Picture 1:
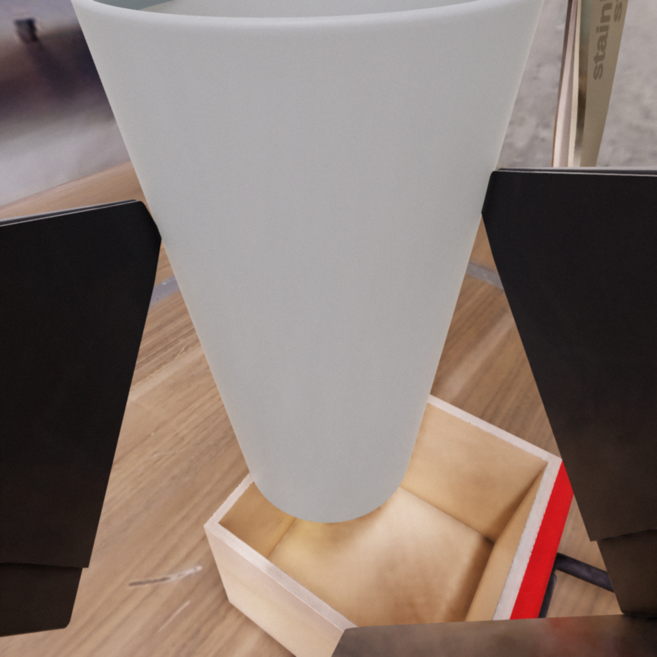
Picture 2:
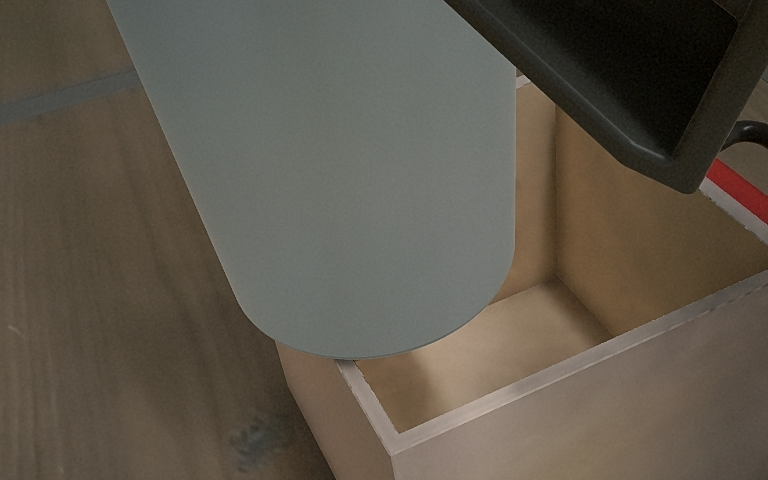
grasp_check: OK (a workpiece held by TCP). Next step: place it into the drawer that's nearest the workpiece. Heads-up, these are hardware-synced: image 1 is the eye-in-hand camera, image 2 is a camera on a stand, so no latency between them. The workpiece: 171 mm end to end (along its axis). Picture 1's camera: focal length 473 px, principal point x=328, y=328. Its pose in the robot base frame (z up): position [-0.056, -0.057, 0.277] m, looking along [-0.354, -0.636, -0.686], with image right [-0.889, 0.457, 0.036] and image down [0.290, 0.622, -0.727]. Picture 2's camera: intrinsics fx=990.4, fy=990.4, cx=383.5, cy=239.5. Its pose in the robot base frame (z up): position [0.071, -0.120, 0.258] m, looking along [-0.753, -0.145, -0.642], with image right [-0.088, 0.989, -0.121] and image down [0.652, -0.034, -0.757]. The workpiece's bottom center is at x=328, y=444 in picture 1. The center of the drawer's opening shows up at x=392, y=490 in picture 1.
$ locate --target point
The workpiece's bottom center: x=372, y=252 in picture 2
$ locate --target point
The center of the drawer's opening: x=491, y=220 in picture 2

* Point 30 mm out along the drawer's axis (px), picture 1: x=403, y=451
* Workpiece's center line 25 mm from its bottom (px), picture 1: x=327, y=411
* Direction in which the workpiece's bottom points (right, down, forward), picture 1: [0.02, 0.72, 0.70]
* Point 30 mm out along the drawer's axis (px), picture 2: x=485, y=126
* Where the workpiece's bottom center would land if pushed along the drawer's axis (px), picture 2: x=374, y=263
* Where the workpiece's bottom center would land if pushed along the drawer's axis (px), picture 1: x=327, y=449
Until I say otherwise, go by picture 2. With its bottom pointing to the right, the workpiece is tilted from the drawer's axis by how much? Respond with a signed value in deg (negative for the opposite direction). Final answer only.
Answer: 1
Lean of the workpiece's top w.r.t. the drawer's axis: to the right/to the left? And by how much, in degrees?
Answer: 1° left
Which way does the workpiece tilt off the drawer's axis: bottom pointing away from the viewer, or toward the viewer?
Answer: Away
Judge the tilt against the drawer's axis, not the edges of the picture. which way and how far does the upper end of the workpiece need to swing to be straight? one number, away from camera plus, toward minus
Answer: +3°
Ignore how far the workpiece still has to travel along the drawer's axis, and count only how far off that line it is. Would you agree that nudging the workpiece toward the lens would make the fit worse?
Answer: Yes
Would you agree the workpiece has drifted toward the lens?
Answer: Yes
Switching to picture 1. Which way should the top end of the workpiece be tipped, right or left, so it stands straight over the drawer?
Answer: It should be tipped right.
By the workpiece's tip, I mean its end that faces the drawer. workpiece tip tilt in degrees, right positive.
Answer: 3
